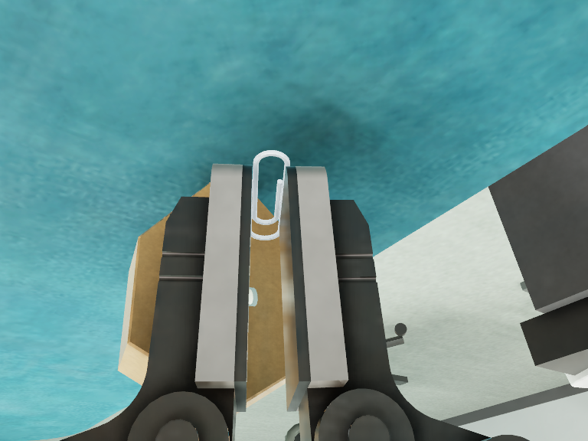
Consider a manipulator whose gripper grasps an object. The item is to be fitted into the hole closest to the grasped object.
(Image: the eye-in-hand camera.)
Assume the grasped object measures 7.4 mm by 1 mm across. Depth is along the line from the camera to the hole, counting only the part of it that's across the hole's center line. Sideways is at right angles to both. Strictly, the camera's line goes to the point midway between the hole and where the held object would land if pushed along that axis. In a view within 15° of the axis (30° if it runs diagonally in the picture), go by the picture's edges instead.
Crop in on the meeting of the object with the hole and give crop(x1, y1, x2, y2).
crop(170, 150, 360, 340)
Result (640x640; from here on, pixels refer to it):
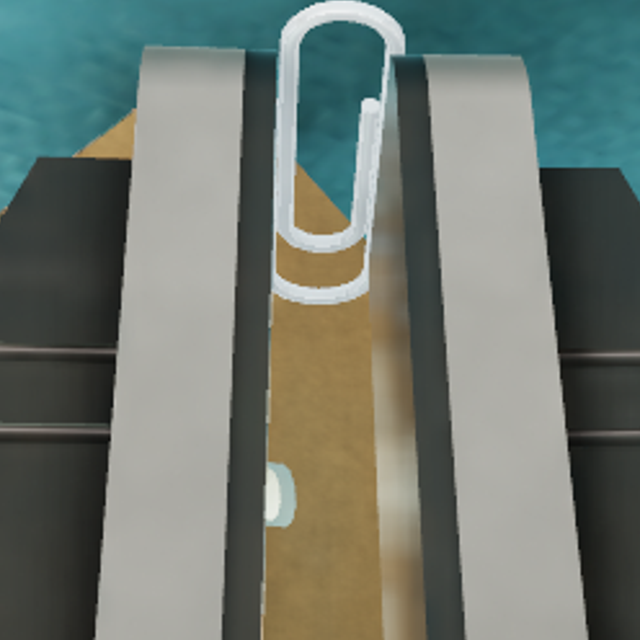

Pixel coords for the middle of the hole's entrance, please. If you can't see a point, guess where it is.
(211, 488)

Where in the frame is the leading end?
(317, 300)

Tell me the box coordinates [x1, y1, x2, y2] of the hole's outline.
[140, 457, 280, 519]

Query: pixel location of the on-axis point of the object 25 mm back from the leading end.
(333, 42)

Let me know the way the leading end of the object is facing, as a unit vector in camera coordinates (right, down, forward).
[-0.08, 0.56, 0.83]

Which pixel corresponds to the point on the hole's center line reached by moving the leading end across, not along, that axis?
(318, 327)

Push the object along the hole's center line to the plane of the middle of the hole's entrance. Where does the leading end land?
(211, 463)

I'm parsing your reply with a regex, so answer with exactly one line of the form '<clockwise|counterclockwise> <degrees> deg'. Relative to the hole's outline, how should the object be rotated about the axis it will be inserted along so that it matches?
counterclockwise 4 deg

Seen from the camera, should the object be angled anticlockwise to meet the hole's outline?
Yes

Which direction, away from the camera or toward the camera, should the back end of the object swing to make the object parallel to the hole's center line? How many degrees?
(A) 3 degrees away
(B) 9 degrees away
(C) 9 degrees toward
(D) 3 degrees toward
B

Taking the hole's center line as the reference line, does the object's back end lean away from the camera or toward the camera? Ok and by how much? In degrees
Toward, 9 degrees

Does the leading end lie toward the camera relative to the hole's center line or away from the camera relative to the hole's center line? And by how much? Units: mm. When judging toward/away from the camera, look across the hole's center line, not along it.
Away, 2 mm

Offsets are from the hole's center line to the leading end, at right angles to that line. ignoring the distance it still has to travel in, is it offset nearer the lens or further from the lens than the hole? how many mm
further from the lens, 2 mm

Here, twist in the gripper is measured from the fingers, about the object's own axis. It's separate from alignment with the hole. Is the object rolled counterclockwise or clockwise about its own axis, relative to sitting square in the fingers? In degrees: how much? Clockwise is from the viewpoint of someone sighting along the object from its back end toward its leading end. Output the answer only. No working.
Clockwise, 1 degree

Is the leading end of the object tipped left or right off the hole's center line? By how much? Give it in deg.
Right, 15 degrees
